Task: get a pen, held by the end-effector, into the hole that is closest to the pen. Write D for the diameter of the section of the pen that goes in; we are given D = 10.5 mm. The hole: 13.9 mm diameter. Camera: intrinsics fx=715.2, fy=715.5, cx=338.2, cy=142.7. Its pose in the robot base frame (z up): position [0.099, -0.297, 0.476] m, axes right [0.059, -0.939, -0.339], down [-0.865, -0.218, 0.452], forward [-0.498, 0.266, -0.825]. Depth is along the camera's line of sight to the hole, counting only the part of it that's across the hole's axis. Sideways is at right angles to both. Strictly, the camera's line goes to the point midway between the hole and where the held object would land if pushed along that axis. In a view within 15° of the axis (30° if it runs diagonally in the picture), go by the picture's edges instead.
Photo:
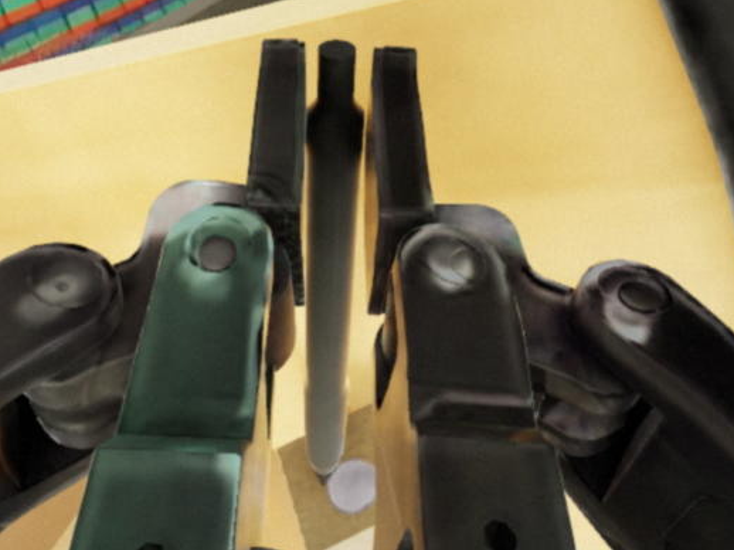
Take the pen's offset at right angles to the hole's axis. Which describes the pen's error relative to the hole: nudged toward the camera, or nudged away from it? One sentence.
It's nudged away from the camera.
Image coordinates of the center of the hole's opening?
(352, 485)
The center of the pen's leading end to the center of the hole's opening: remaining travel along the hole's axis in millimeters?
3.1 mm
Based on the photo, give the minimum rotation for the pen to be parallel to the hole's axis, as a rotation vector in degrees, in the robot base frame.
[-2, -9, 14]
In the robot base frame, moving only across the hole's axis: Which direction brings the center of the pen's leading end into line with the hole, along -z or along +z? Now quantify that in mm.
-z, 1.8 mm
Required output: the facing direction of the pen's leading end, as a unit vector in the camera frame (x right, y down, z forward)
[-0.03, 0.78, 0.62]
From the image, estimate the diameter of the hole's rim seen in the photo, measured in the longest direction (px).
52 px
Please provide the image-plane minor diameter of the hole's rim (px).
47 px
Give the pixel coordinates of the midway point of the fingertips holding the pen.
(341, 99)
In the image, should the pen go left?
No
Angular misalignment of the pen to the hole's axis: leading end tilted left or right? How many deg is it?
Left, 16°
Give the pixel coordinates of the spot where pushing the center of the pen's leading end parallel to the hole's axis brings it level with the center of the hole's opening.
(326, 486)
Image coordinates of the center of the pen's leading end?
(323, 482)
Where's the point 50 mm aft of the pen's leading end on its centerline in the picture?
(327, 378)
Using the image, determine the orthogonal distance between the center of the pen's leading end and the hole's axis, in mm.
7.7 mm
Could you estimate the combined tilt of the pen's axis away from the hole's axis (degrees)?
17°
